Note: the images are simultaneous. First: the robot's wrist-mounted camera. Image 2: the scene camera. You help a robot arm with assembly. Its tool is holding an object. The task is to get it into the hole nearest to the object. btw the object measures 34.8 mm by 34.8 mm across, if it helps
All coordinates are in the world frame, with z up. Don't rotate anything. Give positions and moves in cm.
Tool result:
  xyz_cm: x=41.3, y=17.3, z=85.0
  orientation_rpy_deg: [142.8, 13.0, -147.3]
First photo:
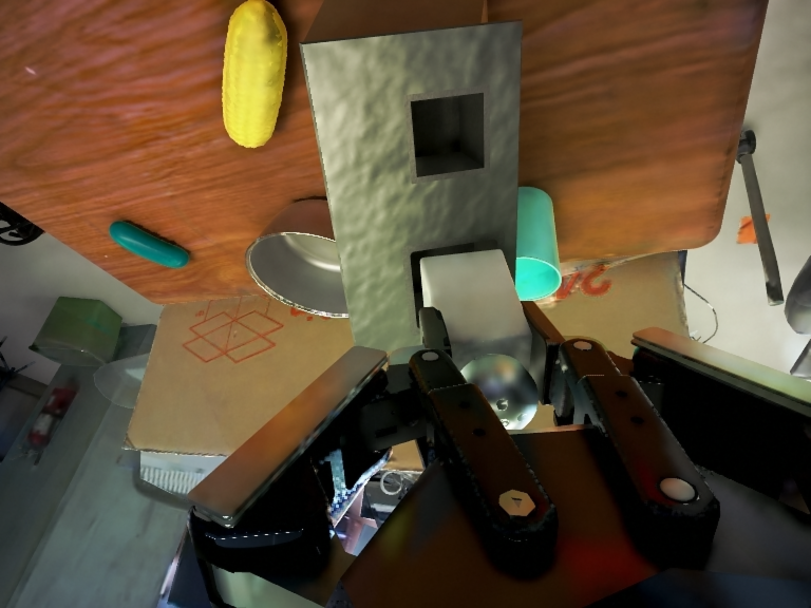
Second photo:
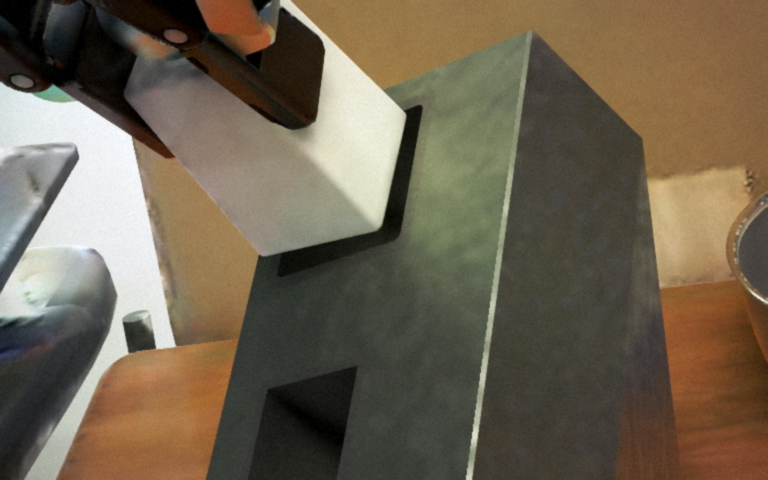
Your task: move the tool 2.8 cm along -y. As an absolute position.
x=41.3, y=14.5, z=85.0
